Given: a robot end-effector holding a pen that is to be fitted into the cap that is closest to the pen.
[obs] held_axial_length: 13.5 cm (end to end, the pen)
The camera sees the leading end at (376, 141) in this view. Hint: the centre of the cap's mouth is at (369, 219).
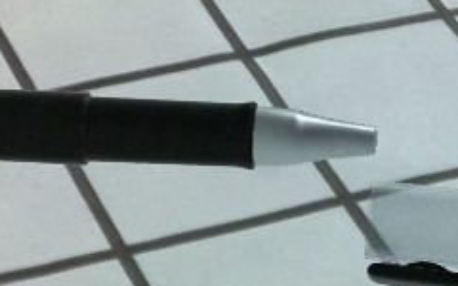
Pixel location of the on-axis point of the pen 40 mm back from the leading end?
(62, 127)
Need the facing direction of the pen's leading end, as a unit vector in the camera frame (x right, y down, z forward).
[1.00, 0.05, -0.08]
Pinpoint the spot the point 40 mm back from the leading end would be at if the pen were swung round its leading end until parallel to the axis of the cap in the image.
(63, 111)
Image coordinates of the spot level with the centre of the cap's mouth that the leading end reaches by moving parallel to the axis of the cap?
(380, 141)
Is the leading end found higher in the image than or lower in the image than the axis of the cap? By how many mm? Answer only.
higher, 10 mm
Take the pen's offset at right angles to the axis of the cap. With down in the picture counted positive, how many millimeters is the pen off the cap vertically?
-10 mm
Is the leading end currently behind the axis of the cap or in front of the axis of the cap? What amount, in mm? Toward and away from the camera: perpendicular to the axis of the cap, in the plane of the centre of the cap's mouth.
Can't tell exactly from this view: probably between 1 mm behind and 18 mm behind. A closer look or another angle would help.
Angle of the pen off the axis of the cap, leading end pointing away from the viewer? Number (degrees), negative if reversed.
0
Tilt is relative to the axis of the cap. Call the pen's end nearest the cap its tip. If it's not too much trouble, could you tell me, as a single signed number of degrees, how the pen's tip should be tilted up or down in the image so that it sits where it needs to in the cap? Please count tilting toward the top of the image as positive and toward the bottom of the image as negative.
-3°
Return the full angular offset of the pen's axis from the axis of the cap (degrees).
3°
